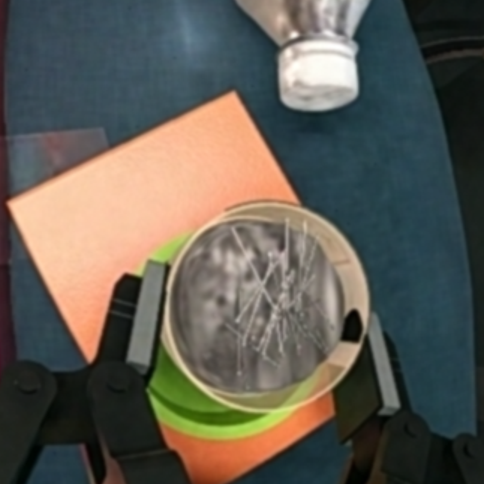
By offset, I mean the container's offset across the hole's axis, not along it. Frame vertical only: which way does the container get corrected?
Toward the bottom
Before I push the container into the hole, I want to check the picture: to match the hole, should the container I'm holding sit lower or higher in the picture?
lower
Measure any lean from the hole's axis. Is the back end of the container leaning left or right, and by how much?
Right, 2°
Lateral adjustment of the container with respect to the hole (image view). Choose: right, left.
Left
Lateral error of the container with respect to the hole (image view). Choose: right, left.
Right
